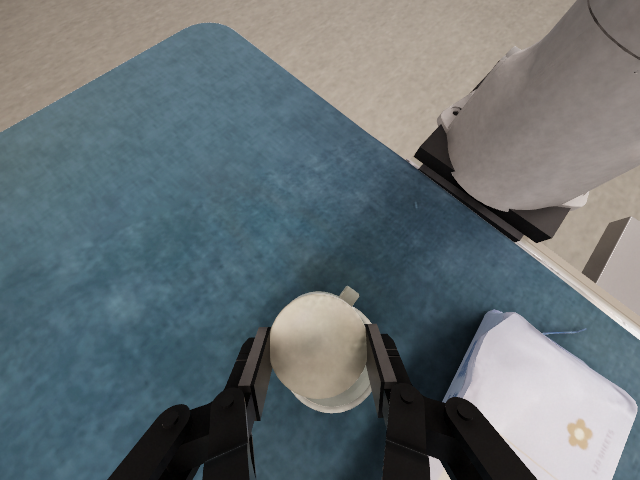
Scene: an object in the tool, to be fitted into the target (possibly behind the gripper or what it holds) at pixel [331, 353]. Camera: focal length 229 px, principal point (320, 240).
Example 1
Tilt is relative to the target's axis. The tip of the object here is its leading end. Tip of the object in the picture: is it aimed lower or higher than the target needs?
higher

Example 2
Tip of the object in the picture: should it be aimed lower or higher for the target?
lower

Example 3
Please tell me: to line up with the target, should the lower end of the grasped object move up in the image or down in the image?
Down

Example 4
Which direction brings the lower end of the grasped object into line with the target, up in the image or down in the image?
Down

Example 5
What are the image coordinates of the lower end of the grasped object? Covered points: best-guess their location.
(318, 334)

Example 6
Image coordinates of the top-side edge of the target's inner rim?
(330, 304)

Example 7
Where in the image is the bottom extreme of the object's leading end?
(318, 380)

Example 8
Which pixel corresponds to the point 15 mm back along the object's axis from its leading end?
(318, 343)

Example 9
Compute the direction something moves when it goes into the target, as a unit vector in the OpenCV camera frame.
[-0.02, 0.30, 0.95]

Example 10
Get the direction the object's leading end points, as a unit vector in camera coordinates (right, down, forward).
[0.01, 0.10, 0.99]

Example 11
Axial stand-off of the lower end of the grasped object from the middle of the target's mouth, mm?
Hard to tell from nearly end-on: roughly 14 to 33 mm. A side view would settle it.

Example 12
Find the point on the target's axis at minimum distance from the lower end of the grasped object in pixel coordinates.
(334, 362)

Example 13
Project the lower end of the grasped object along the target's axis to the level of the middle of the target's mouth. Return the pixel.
(318, 331)

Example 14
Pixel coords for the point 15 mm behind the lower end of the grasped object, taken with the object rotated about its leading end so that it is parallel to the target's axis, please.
(319, 337)

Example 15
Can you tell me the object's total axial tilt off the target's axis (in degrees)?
12°
